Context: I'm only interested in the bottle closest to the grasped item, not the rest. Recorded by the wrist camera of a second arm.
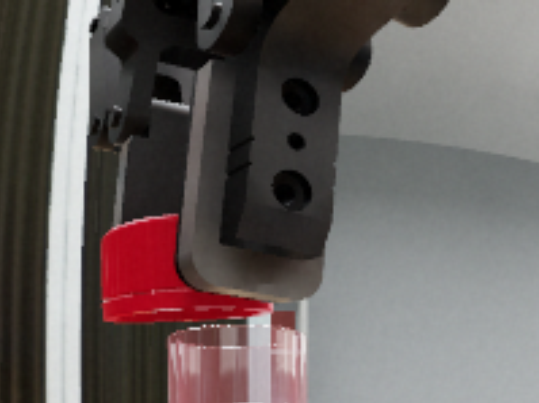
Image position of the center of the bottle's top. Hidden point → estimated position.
(236, 336)
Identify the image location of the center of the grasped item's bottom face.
(188, 315)
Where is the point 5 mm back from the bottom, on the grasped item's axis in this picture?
(187, 288)
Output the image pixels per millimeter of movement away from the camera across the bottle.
1.0
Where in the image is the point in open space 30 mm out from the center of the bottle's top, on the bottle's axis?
(237, 188)
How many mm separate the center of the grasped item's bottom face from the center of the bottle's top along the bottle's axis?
3.2 mm
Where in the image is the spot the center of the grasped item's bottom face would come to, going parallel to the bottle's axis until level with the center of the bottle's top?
(188, 332)
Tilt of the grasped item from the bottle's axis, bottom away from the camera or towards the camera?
Away
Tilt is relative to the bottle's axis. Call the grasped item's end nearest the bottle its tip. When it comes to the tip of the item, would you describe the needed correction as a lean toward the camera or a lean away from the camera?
Toward
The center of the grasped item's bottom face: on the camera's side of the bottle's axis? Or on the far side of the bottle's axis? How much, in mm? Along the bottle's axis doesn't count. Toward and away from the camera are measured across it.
Hard to tell from this view: probably between 11.0 mm to the camera's side and 1.0 mm to the far side. A closer look or another angle would help.
